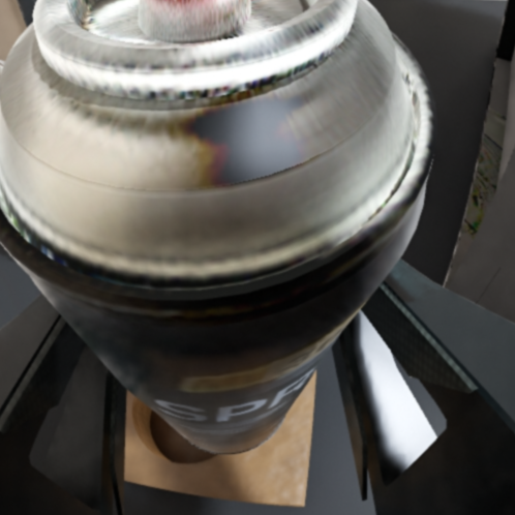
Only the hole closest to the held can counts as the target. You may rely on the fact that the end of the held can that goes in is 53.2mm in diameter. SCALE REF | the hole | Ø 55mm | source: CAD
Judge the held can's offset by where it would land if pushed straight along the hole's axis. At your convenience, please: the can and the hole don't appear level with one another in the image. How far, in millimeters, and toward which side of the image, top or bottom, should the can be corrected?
Toward the bottom, 0.9 mm
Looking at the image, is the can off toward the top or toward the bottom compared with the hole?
It's off toward the top of the image.
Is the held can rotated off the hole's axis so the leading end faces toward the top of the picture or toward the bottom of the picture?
Up
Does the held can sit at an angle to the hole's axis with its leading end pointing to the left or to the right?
Left
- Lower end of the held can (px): (227, 394)
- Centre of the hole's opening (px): (186, 409)
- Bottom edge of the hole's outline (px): (184, 463)
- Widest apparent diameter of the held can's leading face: 124 px
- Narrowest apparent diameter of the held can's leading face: 117 px
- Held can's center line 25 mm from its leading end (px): (226, 382)
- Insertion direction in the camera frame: [0.12, 0.71, 0.69]
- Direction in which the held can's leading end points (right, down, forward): [0.02, 0.68, 0.73]
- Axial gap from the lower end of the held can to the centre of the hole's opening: 26.7 mm
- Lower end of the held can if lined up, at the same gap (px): (174, 396)
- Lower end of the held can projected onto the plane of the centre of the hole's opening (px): (233, 407)
